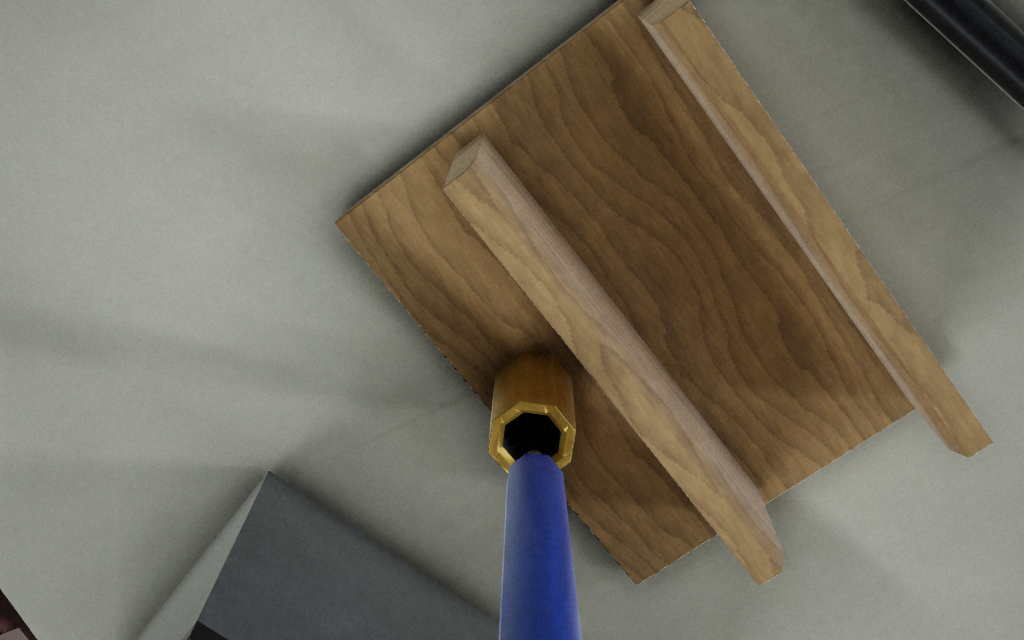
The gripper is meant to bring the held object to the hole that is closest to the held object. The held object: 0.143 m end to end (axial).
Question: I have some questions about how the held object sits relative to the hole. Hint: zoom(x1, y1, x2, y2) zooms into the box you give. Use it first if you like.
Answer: zoom(430, 410, 620, 600)
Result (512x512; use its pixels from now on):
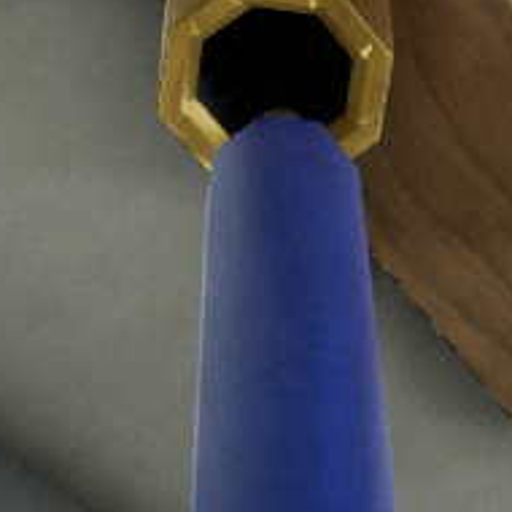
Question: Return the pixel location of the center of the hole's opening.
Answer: (274, 84)
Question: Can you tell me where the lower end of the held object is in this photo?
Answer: (279, 125)
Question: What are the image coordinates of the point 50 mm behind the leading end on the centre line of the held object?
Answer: (287, 378)
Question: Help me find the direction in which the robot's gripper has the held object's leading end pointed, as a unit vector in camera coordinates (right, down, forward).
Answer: [0.01, -0.16, 0.99]
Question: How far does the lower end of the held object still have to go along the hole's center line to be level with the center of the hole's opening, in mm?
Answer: 4.1 mm
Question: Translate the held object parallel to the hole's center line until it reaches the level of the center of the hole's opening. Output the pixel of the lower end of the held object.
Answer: (279, 101)
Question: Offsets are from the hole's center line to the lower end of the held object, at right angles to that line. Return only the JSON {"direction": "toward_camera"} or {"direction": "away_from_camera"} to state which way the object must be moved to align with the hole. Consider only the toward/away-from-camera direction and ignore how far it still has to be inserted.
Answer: {"direction": "toward_camera"}
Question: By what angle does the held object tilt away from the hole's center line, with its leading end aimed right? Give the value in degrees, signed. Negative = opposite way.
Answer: 0
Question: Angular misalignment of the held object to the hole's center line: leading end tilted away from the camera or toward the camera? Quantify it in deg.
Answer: Away, 10 degrees
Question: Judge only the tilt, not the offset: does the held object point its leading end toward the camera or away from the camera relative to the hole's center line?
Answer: Away
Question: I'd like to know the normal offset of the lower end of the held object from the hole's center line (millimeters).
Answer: 1.4 mm
